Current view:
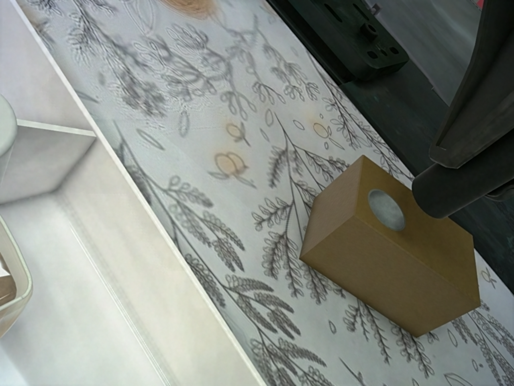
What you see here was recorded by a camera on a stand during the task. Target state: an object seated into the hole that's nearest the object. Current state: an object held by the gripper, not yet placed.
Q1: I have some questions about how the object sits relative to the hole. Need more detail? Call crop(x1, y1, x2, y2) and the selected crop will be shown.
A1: crop(284, 110, 514, 340)
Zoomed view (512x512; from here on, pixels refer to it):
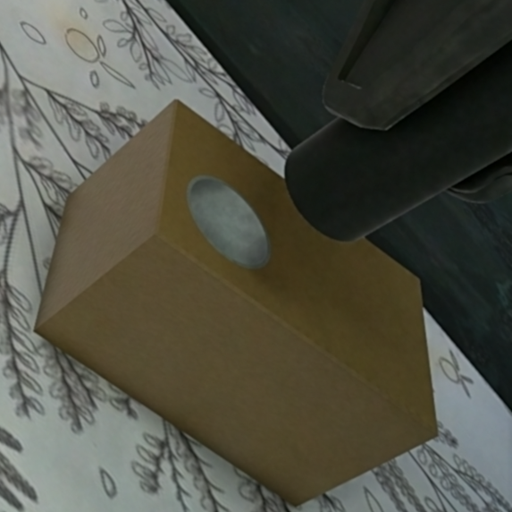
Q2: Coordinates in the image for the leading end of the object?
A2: (326, 193)
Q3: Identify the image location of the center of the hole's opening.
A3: (229, 221)
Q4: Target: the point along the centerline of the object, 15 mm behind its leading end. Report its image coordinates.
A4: (410, 139)
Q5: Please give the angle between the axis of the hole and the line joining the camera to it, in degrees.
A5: 60
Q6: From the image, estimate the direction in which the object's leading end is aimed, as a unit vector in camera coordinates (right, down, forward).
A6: [-0.43, 0.46, 0.78]
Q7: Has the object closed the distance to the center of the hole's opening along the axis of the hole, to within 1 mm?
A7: no
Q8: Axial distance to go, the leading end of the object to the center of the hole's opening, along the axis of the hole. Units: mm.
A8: 18.7 mm
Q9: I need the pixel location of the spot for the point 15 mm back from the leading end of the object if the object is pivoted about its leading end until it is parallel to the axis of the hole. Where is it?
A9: (415, 128)
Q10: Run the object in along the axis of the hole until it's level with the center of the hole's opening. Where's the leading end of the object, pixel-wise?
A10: (230, 262)
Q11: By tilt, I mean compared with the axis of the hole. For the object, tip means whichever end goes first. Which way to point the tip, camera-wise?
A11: Toward the camera.
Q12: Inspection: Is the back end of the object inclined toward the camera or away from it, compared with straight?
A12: The back end is inclined 12° toward the camera.
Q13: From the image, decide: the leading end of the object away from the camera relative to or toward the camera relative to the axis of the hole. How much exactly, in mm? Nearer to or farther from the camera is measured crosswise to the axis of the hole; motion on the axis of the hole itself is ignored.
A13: 7.3 mm toward
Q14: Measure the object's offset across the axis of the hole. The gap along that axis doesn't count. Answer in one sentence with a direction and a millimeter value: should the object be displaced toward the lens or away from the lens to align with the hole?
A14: It should be displaced 7.3 mm away from the lens.
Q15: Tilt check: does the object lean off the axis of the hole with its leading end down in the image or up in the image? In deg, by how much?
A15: 3 degrees up
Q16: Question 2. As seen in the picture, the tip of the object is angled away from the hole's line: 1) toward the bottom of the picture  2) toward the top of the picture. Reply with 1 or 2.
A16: 2
